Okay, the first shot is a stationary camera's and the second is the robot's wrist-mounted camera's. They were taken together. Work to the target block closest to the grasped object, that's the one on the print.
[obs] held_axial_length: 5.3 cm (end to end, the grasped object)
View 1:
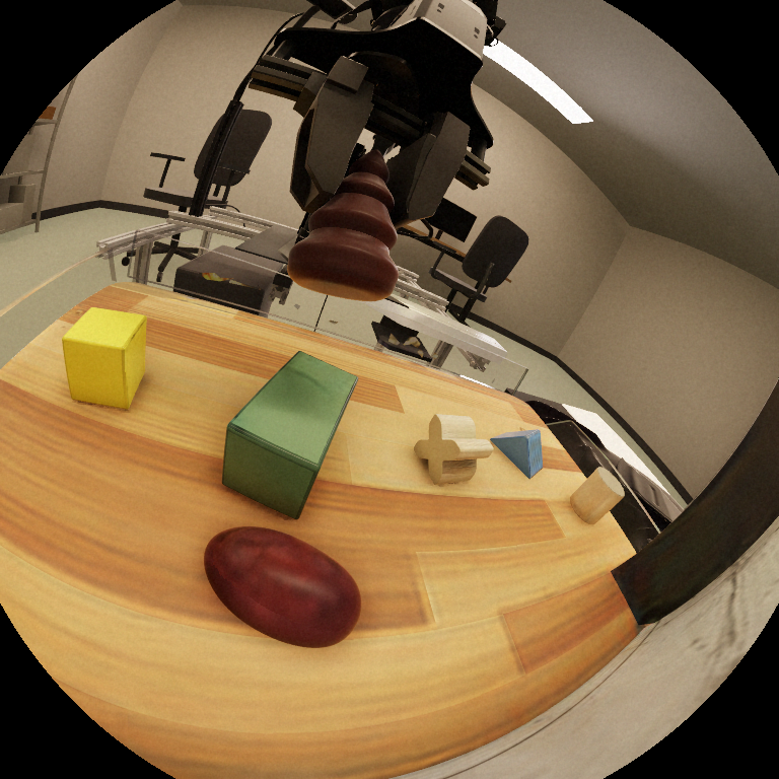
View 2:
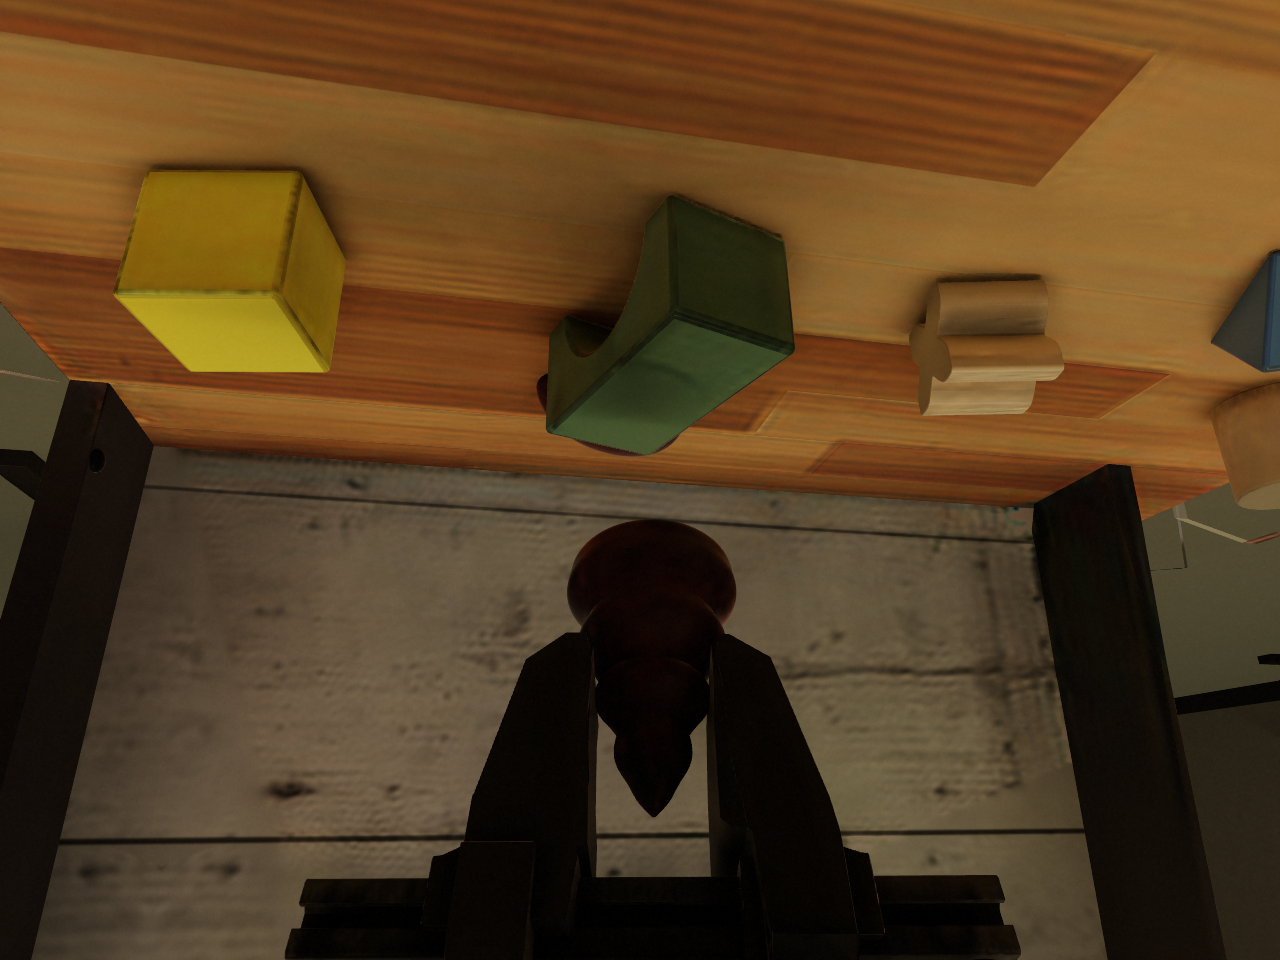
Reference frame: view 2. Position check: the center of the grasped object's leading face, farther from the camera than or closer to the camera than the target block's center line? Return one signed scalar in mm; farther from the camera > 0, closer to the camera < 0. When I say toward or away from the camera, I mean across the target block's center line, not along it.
-0.4

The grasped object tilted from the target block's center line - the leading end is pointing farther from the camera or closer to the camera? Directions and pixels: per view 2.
Farther

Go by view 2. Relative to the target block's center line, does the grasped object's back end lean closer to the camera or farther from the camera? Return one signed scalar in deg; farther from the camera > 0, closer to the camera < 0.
-25

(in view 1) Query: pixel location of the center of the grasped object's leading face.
[337, 291]

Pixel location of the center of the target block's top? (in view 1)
[306, 395]

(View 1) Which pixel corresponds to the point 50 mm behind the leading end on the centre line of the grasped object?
[375, 155]

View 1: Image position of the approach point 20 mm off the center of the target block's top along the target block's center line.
[323, 346]

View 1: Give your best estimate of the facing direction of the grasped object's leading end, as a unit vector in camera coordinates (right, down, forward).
[-0.21, 0.97, 0.11]

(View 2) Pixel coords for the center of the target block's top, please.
[659, 397]

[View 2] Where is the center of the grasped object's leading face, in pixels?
[651, 565]

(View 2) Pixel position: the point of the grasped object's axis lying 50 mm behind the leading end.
[653, 800]

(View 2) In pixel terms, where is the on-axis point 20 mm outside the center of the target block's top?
[660, 480]

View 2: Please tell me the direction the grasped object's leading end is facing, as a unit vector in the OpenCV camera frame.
[0.00, -0.68, 0.73]

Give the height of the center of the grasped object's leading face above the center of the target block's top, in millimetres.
38.8 mm

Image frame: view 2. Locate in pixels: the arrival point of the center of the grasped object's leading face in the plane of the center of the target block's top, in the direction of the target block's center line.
[649, 397]

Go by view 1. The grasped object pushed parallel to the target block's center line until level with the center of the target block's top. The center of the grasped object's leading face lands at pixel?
[300, 393]

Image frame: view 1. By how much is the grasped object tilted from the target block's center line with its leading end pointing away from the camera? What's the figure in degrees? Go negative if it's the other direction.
-24

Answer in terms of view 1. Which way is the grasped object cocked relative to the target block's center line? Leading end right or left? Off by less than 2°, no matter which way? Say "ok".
Right

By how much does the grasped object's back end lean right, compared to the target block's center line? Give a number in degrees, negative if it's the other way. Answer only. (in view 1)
-9
